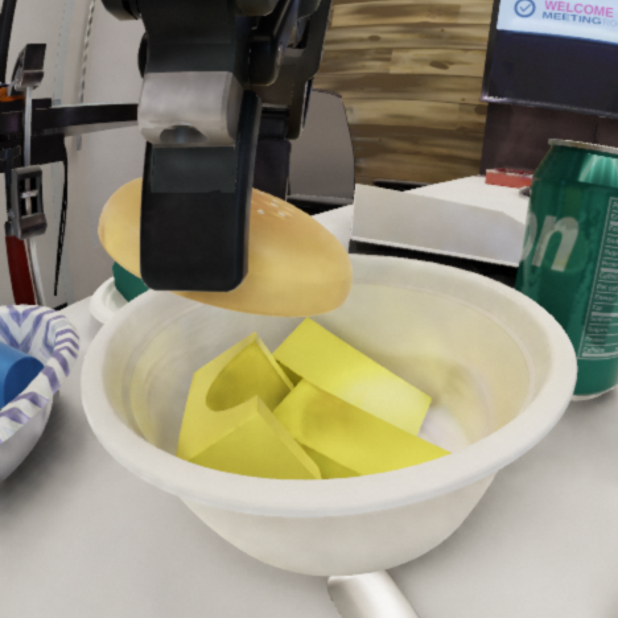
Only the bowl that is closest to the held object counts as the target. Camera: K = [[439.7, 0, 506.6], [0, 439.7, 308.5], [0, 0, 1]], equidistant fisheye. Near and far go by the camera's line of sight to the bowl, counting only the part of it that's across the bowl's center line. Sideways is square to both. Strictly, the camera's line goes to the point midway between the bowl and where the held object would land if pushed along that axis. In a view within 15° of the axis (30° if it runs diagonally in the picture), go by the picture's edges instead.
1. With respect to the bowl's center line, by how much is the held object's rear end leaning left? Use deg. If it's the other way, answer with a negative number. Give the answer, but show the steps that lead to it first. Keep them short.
Leading end at [224, 257]
10 mm back along its center line: [234, 223]
If it were straight, that would be at [222, 221]
The difference has a component of 11.6 px right
At about 3.44 px/mm, that's 11.6 / 3.44 = 3.4 mm
Its rear end leans asin(3.4 / 10) = 20° that way, so its leading end points left
Answer: -20

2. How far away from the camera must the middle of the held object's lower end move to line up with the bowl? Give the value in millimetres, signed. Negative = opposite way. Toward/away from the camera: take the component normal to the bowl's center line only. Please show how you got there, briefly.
Leading end at [224, 257], bowl at [324, 319]
Gap along the axis ≈ 21.9 mm
Pushed straight in, it lands at [230, 329]
Its miss has a component of 3.2 px towards the camera
Scale that way ≈ 1.33 px/mm
Offset = 3.2 / 1.33 = 2.4 mm
Answer: 2.4

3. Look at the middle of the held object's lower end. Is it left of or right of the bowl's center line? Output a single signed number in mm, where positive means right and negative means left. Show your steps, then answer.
Leading end at [224, 257], bowl at [324, 319]
Gap along the axis ≈ 21.9 mm
Pushed straight in, it lands at [230, 329]
Its miss has a component of 94.6 px left
Scale that way ≈ 3.19 px/mm
Offset = 94.6 / 3.19 = 29.7 mm
Answer: -29.7

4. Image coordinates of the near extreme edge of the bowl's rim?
[382, 472]

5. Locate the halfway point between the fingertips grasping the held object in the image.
[231, 287]

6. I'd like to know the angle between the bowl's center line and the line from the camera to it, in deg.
67°

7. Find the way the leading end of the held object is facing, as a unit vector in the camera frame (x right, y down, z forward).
[-0.42, 0.89, 0.18]
